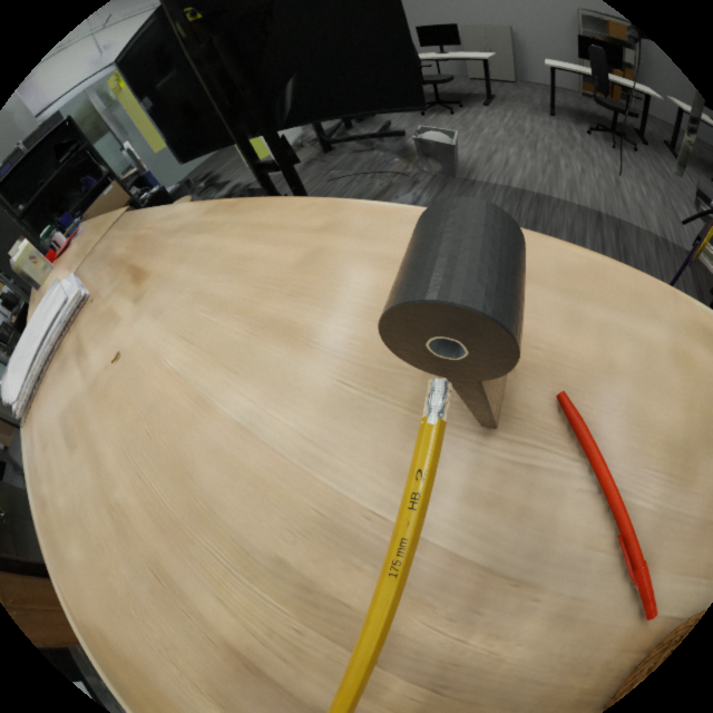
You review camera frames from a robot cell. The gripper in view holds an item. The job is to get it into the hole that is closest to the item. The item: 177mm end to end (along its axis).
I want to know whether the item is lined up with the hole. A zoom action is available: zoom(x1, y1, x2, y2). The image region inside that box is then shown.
zoom(340, 310, 540, 510)
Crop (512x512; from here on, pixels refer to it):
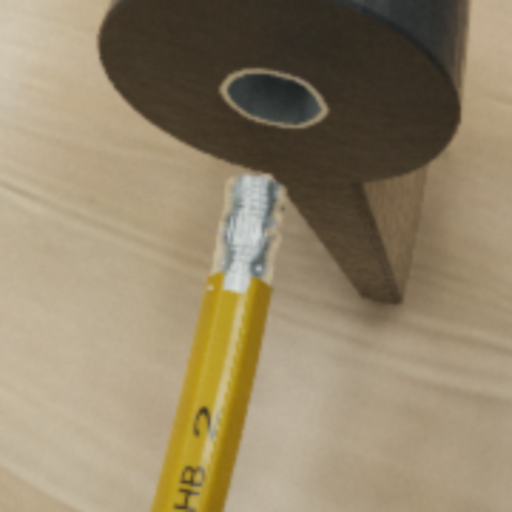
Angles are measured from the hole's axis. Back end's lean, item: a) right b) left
a
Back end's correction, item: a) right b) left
b
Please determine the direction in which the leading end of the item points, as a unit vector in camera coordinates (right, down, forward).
[0.26, -0.89, 0.38]
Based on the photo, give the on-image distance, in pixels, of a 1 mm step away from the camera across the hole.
4.0
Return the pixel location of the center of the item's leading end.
x=256, y=187
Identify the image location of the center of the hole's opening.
x=273, y=100
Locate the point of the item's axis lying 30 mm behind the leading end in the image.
x=206, y=430
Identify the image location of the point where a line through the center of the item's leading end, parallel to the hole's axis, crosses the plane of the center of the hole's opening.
x=273, y=122
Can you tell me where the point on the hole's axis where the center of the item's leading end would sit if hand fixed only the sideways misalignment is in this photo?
x=256, y=167
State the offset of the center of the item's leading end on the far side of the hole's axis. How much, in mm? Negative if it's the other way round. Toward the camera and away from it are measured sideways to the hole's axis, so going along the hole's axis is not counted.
6
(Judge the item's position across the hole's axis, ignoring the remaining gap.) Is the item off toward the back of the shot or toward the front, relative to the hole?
Toward the back
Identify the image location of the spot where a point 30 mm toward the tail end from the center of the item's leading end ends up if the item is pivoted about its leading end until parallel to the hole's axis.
x=183, y=424
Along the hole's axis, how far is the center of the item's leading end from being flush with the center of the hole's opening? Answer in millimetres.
9 mm
